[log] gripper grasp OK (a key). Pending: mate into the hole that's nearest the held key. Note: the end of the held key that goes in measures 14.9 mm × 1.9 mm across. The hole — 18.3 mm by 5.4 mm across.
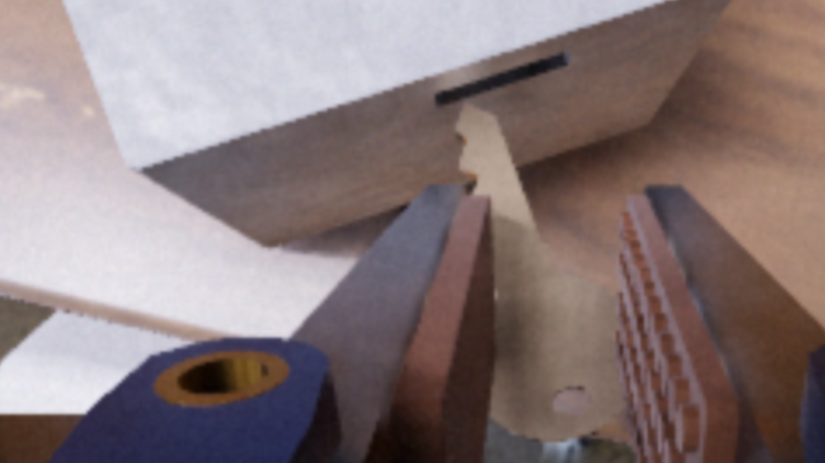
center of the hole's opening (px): (503, 79)
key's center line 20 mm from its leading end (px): (516, 247)
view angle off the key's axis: 63.8°
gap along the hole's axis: 1.5 mm
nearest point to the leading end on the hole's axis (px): (507, 90)
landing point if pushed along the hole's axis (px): (463, 93)

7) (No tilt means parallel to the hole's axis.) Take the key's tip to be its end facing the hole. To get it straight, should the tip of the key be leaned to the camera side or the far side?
Lean it 9.6° to the camera side.

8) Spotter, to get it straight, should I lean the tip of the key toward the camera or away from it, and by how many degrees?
Toward the camera, 9.6°

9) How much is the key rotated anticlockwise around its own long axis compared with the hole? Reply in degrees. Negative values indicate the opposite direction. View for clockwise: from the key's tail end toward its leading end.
1.0
